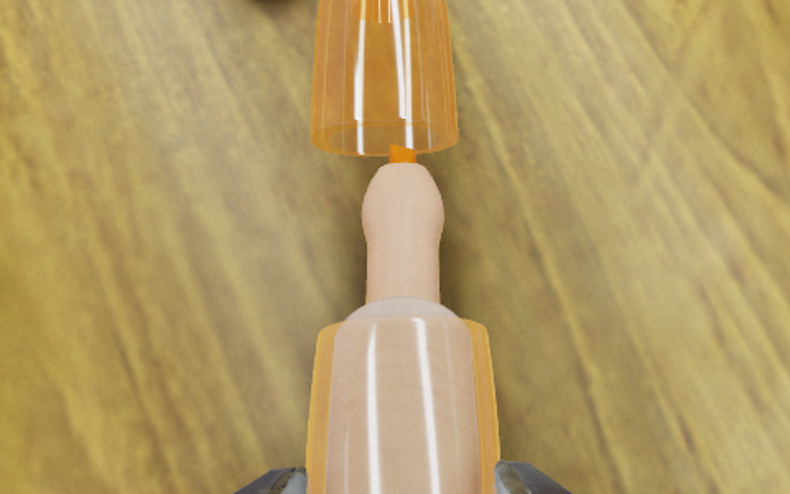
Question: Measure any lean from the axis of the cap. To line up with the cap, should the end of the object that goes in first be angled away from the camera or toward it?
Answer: toward

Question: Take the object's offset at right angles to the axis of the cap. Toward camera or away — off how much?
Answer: 4.0 mm toward the camera.

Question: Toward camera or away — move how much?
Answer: 4.0 mm away from the camera.

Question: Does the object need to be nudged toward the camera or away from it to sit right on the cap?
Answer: Away from it

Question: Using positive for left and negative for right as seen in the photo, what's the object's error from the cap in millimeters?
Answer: -3.0 mm

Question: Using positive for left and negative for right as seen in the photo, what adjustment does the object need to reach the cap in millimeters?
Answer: +3.0 mm

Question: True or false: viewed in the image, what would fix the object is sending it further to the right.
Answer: False
